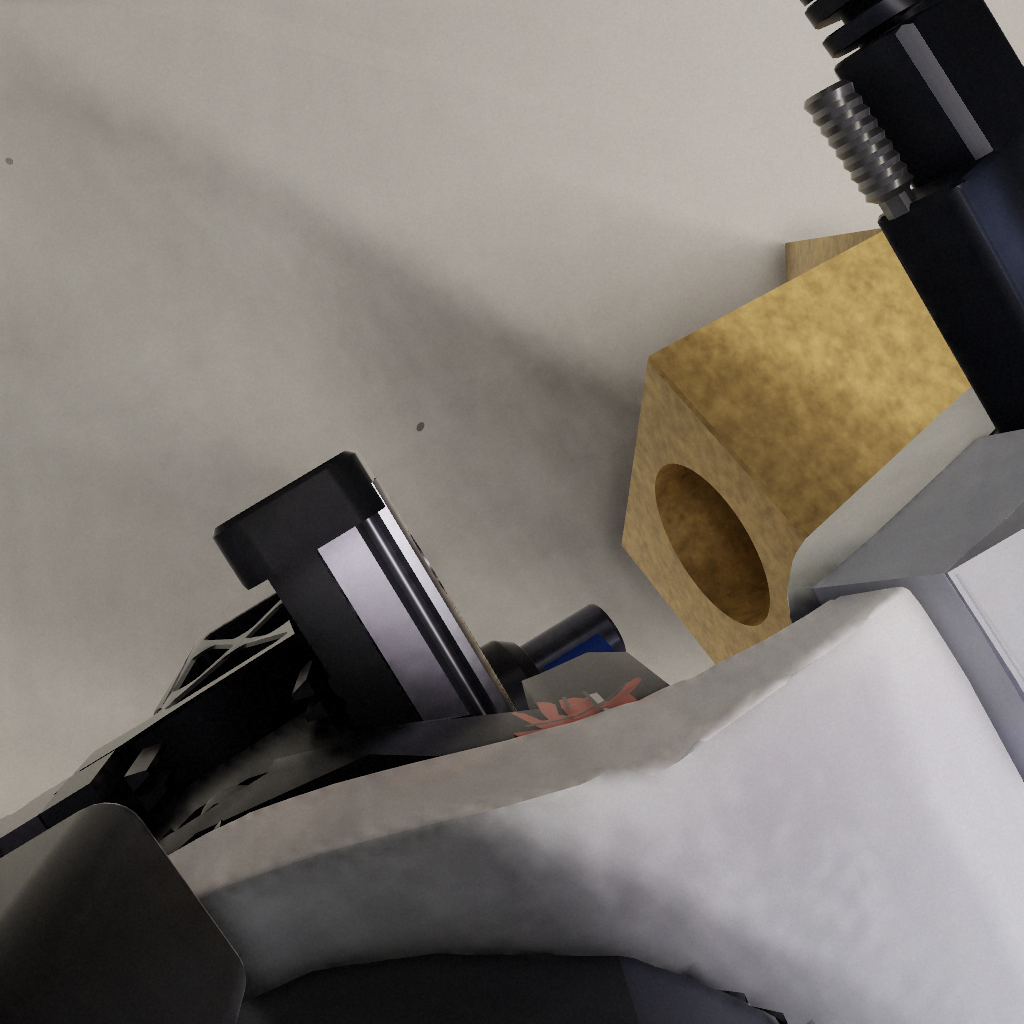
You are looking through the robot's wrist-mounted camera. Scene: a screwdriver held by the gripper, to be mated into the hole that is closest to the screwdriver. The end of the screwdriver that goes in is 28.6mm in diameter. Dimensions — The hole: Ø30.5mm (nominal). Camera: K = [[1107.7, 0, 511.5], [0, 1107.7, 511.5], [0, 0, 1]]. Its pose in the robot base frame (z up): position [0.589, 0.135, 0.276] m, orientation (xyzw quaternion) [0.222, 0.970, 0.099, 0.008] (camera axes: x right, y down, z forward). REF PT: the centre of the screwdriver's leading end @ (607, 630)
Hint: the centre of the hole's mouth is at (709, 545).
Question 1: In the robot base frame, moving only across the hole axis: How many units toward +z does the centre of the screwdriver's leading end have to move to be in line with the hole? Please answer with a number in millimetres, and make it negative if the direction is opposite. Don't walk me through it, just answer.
-2.4
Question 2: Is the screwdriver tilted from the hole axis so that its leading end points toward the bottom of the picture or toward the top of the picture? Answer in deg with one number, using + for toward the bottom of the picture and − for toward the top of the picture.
-1
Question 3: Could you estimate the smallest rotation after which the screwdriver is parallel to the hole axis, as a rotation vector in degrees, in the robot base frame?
[0, 1, 0]
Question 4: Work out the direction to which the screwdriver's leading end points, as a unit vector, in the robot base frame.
[-0.94, -0.01, -0.34]
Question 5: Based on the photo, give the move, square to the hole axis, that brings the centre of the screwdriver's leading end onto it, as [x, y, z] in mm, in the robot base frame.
[0.8, -2.5, -2.4]
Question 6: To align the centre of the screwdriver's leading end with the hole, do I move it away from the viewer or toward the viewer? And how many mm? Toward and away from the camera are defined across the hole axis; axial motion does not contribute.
Away, 1.6 mm
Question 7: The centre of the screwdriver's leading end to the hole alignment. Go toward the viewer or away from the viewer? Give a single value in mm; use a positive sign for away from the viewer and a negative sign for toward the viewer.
1.6
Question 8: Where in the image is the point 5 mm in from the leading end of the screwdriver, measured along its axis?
(581, 646)
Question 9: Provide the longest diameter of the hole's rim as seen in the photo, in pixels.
185 px
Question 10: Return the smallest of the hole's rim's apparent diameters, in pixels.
72 px
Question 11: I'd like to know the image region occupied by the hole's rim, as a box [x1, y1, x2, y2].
[655, 463, 769, 625]
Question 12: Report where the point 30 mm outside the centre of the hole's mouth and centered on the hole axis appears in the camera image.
(558, 636)
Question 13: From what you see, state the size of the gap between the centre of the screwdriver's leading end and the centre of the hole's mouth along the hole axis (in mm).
23.1 mm
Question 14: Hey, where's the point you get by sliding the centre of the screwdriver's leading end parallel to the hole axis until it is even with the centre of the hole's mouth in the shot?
(723, 560)
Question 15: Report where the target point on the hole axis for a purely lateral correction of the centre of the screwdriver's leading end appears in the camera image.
(594, 614)
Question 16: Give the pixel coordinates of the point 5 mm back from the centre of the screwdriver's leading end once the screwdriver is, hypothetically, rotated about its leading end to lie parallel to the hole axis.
(581, 646)
